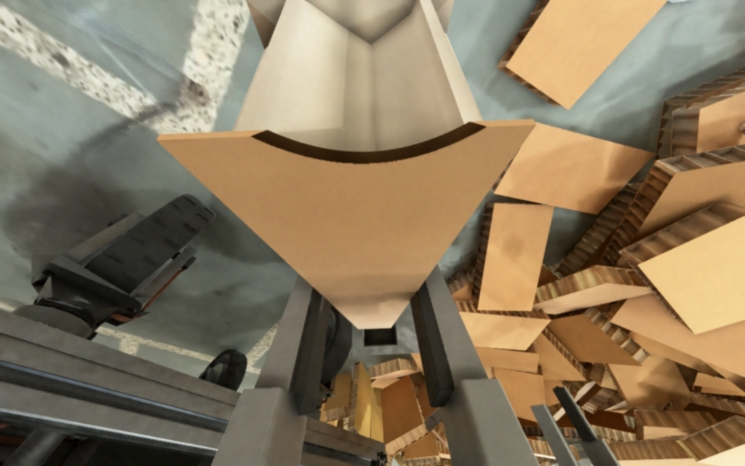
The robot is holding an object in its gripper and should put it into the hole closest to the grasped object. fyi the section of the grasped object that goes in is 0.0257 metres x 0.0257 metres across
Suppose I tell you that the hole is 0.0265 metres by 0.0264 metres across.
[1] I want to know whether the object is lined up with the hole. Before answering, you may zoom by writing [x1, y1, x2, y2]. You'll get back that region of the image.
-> [320, 270, 430, 380]
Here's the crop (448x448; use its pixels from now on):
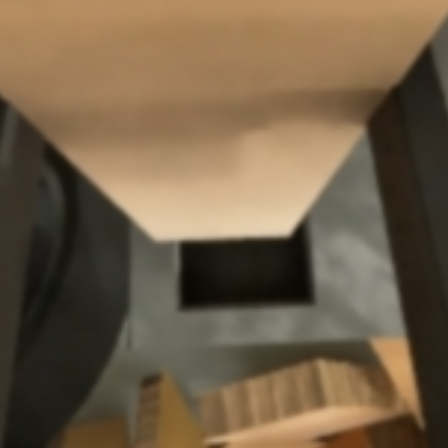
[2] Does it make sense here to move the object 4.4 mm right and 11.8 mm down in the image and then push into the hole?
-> No. Tilt the object's back end 5 degrees down in the image, pivoting on its leading end. Then make that move, and guide it straight in.
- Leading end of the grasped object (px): (220,168)
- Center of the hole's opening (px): (242,232)
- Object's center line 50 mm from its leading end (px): (215,119)
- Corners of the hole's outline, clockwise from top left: (173,164), (304,158), (315,305), (176,311)
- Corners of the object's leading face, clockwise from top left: (155,105), (279,100), (289,235), (156,241)
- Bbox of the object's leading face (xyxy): [155, 100, 289, 241]
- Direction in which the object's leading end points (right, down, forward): [0.02, 0.47, 0.88]
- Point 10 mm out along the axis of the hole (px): (243,233)
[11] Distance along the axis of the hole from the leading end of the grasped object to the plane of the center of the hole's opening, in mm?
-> Unclear when looking along the axis: probably 0 to 15 mm. A look from the side would settle it.
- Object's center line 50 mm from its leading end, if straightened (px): (219,147)
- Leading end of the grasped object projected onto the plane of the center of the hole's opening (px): (220,168)
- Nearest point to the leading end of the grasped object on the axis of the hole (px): (242,233)
